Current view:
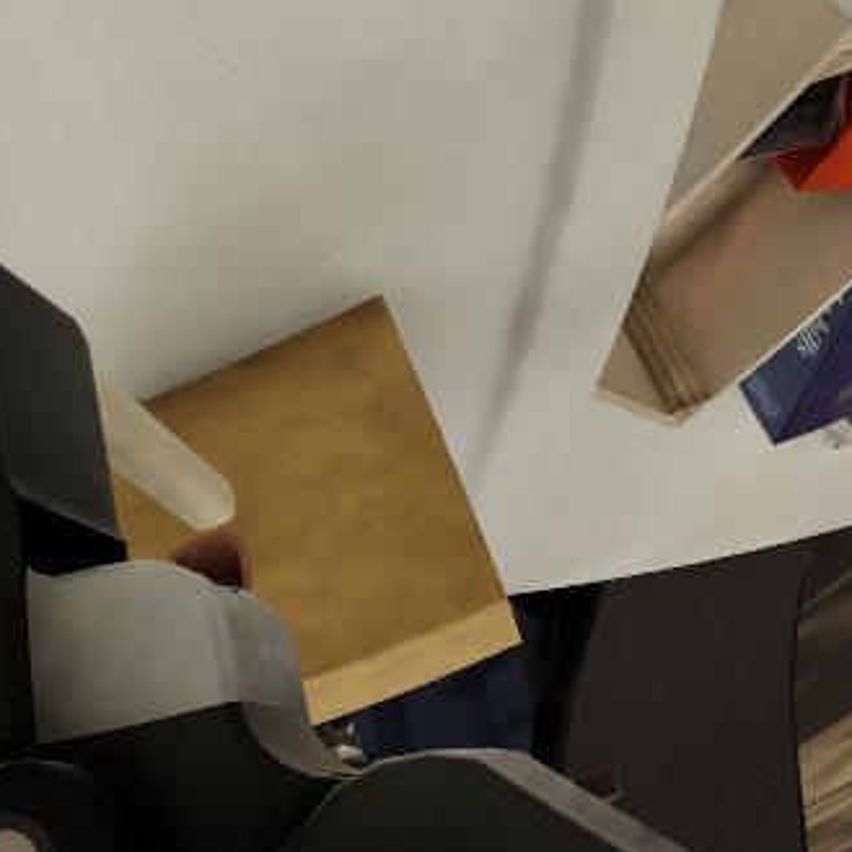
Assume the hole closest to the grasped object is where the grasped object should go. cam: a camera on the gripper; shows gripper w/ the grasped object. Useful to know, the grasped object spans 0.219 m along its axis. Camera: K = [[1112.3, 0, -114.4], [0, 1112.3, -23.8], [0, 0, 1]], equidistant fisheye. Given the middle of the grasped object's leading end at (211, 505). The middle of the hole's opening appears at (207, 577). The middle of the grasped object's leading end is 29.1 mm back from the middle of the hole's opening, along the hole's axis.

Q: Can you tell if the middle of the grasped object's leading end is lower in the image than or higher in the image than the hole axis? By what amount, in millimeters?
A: Lower, 3.5 mm
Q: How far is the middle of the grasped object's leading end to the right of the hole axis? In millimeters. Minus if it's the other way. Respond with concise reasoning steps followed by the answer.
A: Leading end at (211, 505), hole at (207, 577)
Gap along the axis ≈ 29.1 mm
Pushed straight in, it lands at (276, 576)
Its miss has a component of 68.9 px to the right
Scale that way ≈ 6.99 px/mm
Offset = 68.9 / 6.99 = 9.9 mm
Answer: 9.9
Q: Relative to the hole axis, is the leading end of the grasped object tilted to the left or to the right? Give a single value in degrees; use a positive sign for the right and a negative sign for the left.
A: 4
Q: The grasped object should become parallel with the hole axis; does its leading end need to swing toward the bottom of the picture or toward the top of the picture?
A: Down
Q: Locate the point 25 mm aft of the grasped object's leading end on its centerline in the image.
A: (122, 432)
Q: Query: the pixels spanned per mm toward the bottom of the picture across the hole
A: 6.2
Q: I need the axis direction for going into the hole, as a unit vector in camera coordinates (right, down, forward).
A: [0.53, 0.70, 0.49]
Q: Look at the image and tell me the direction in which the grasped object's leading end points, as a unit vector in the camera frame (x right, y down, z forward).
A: [0.58, 0.64, 0.50]
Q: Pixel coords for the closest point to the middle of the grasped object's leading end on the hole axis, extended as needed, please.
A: (132, 506)
